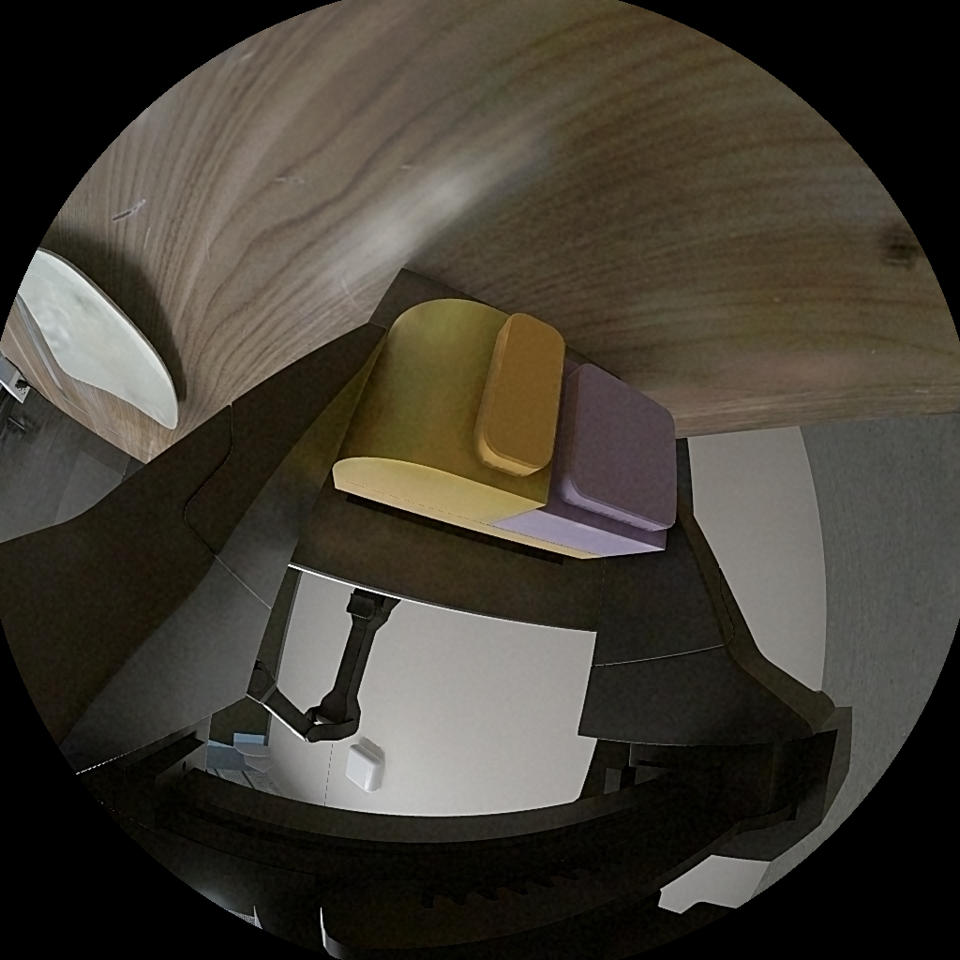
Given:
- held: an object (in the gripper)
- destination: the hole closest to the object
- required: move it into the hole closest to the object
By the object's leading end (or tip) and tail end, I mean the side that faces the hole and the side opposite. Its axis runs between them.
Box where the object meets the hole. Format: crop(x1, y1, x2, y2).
crop(120, 140, 640, 660)
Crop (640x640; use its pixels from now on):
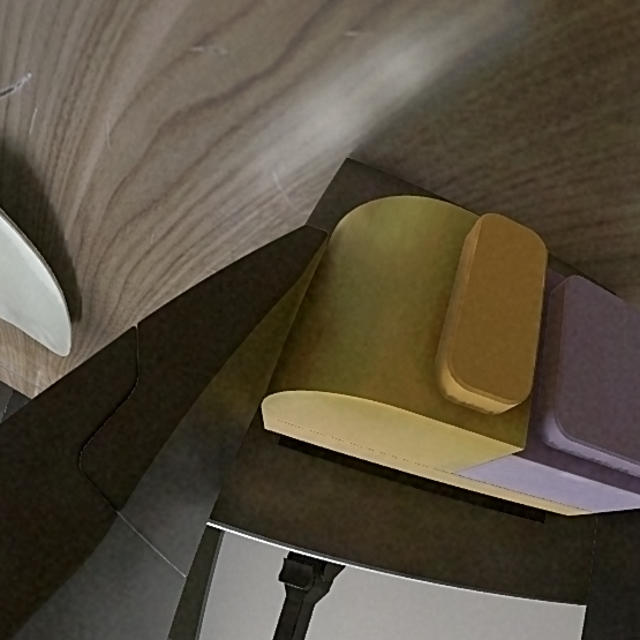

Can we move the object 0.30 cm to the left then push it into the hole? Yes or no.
No. That move goes the wrong way. Tilt the object's tail end 3° to the right and 3° toward the top of the picture, pivoting on its leading end. Shift the object 0.30 cm to the right. Then guide it straight in.

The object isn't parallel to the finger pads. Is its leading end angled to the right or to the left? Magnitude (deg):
right, 1°
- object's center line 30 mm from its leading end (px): (531,342)
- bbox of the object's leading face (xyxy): [264, 281, 582, 515]
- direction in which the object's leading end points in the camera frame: [-0.36, 0.24, 0.90]
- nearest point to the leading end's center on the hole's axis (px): (462,403)
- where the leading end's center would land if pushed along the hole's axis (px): (425,419)
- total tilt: 5°
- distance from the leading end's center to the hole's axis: 0.30 cm
